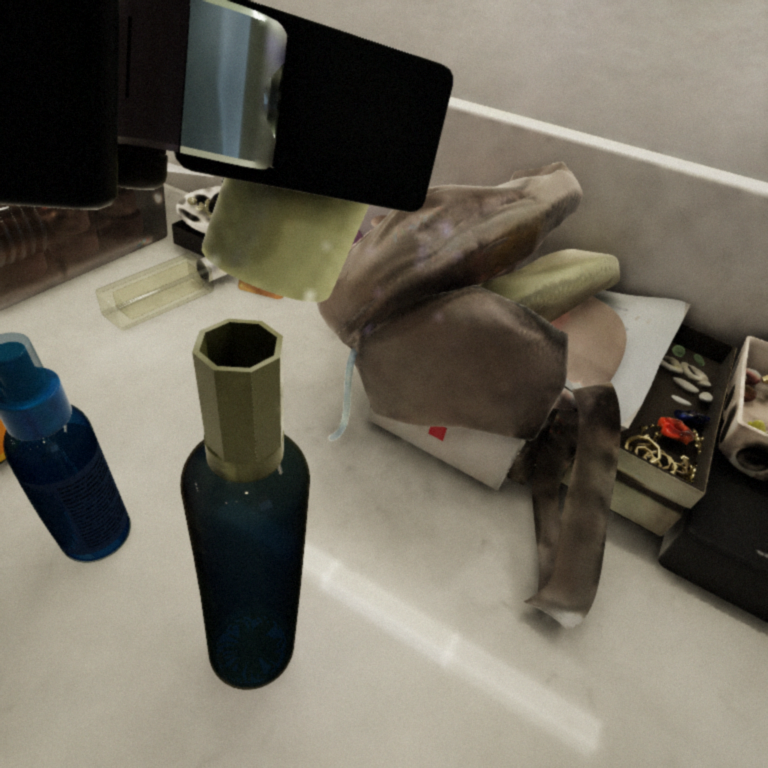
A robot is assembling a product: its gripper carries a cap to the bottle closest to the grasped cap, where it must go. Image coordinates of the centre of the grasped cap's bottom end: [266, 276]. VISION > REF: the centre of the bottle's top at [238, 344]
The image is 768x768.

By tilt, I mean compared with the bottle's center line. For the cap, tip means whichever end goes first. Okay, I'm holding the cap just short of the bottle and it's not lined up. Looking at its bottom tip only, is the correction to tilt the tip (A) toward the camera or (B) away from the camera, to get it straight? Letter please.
B

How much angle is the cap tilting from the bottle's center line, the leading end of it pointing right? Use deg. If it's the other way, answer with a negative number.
-21

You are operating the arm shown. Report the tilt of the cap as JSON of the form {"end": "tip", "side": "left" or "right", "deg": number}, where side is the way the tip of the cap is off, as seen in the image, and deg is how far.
{"end": "tip", "side": "left", "deg": 21}

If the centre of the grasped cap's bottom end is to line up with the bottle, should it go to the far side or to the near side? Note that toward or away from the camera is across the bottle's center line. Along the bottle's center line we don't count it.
far side
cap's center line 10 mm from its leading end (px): [283, 226]
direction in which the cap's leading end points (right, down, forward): [-0.40, 0.86, 0.31]
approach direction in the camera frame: [-0.12, 0.74, 0.66]
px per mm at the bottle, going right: 4.5
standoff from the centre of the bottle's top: 23.7 mm
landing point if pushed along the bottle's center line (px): [268, 370]
